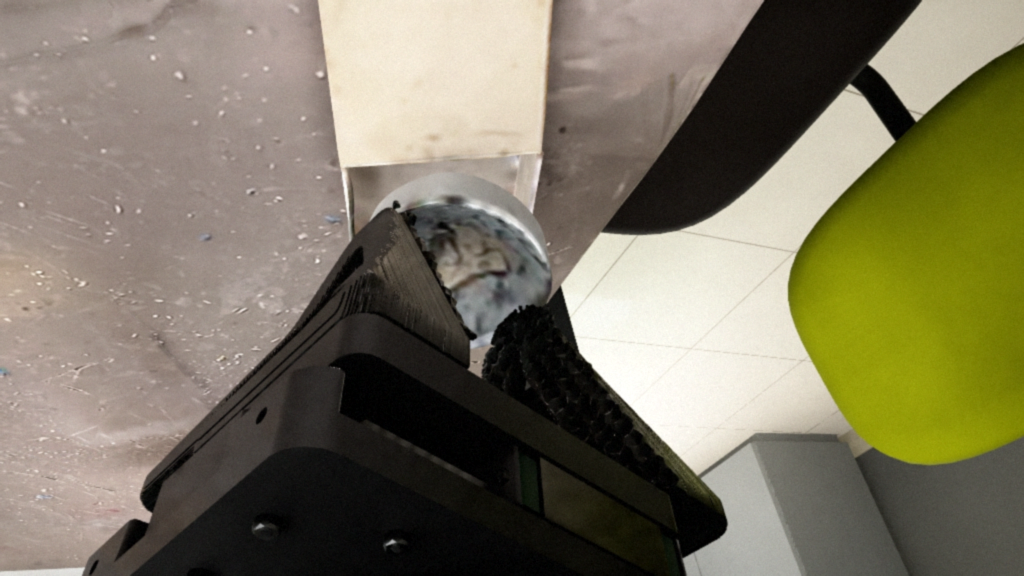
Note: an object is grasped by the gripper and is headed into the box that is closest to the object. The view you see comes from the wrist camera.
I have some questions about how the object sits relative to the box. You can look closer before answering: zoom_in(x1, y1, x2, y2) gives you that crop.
zoom_in(260, 0, 690, 430)
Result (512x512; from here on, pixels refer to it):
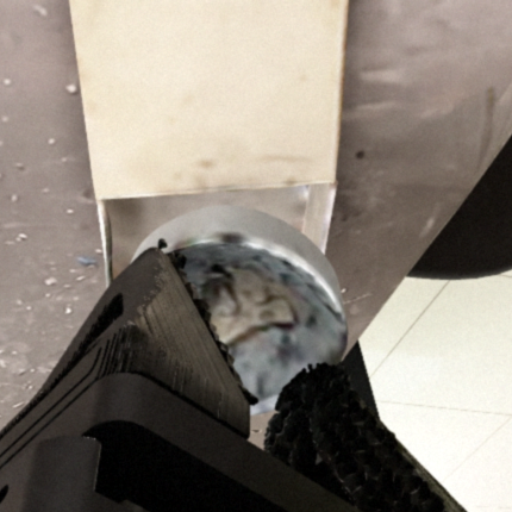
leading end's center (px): (238, 294)
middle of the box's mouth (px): (216, 267)
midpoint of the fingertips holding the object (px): (227, 325)
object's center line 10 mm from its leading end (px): (234, 324)
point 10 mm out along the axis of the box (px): (222, 299)
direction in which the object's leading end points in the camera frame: [0.04, -0.71, 0.71]
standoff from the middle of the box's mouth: 16 mm
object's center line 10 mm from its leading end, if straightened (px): (245, 329)
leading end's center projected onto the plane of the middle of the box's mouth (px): (228, 241)
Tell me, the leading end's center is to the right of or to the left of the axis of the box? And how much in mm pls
right, 4 mm
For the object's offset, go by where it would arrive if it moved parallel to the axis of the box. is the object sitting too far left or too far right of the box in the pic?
too far right
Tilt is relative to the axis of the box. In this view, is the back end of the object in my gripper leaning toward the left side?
Yes
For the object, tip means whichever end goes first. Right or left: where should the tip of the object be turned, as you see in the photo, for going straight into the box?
left
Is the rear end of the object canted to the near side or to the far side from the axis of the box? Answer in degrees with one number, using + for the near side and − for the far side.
11
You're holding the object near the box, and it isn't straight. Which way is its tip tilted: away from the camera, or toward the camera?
away
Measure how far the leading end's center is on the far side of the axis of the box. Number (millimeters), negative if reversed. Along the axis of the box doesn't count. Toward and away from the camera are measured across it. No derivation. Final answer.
-8
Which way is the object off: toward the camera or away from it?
Toward the camera, 8 mm.
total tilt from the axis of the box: 16°
